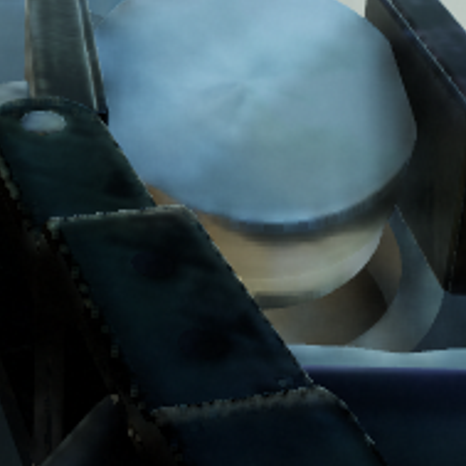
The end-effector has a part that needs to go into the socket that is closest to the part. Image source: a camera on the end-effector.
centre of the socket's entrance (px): (228, 237)
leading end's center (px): (230, 177)
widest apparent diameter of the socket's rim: 338 px
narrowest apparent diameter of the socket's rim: 221 px
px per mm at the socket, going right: 8.3
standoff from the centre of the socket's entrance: 5.2 mm
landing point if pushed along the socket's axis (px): (228, 209)
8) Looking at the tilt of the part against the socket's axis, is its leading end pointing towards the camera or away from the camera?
away
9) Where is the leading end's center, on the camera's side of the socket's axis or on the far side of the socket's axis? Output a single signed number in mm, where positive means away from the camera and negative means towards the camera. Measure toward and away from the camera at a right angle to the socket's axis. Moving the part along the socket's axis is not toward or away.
+5.3
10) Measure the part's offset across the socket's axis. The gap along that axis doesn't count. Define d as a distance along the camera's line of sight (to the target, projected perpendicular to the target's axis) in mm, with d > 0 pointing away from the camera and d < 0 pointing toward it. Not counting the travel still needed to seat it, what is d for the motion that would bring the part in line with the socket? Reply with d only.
-5.3
